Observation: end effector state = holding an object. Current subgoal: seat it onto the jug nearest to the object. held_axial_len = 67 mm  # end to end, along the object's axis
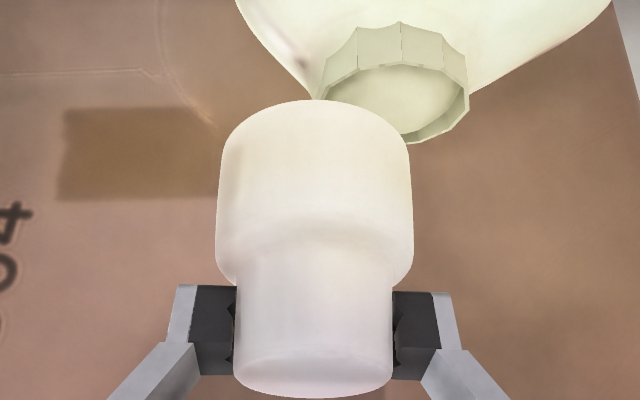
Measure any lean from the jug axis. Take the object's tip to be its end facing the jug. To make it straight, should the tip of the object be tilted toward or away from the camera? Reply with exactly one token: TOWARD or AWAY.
TOWARD
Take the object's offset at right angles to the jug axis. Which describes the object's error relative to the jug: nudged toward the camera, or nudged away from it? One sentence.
It's nudged toward the camera.
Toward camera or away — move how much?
5.1 mm away from the camera.
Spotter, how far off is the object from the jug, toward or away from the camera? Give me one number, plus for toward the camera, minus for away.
+5.1 mm
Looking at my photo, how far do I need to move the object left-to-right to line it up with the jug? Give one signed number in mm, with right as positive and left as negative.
+25.2 mm
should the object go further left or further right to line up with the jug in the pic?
further right
